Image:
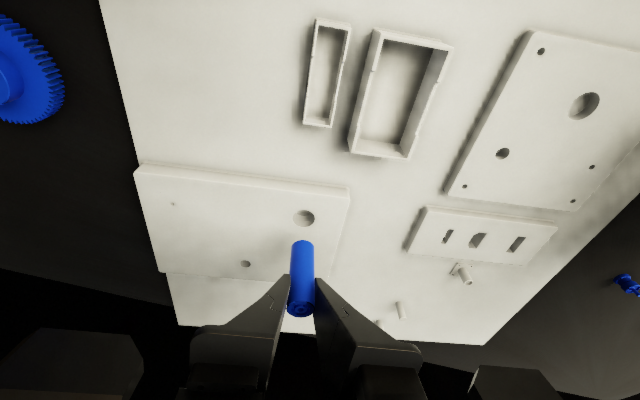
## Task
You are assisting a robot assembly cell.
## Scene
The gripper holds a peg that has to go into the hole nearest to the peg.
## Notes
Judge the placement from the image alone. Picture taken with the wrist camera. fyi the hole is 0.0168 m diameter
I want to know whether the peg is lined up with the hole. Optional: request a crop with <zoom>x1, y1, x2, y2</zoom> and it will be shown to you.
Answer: <zoom>220, 170, 360, 310</zoom>
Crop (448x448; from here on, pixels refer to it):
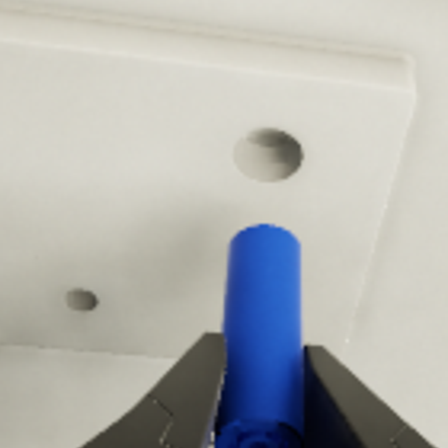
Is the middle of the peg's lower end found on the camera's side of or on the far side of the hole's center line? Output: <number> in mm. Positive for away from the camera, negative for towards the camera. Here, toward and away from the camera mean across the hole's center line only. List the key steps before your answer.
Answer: Leading end at (264, 249), hole at (267, 156)
Gap along the axis ≈ 24.9 mm
Pushed straight in, it lands at (267, 174)
Its miss has a component of 17.8 px away from the camera
Scale that way ≈ 3.14 px/mm
Offset = 17.8 / 3.14 = 5.7 mm
So: +5.7
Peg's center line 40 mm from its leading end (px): (259, 405)
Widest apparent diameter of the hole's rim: 71 px
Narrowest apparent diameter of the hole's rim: 53 px
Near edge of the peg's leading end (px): (265, 222)
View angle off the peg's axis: 45 deg
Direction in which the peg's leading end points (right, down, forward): [-0.03, -0.58, 0.81]
